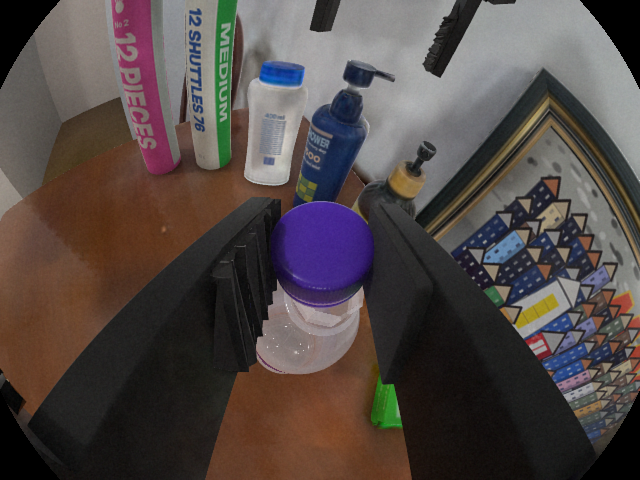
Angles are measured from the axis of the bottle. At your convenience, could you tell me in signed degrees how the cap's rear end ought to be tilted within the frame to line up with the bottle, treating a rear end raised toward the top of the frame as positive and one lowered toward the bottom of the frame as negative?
-2°

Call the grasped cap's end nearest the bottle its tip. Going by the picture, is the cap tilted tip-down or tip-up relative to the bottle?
tip-down

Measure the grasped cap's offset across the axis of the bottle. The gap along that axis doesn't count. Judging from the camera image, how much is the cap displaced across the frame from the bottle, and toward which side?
5.1 mm toward the left

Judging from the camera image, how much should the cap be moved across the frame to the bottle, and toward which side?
5.1 mm toward the right

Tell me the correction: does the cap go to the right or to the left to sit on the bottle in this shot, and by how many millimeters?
To the right, 5.1 millimeters

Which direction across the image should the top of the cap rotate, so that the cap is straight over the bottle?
Right

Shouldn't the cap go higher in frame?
No
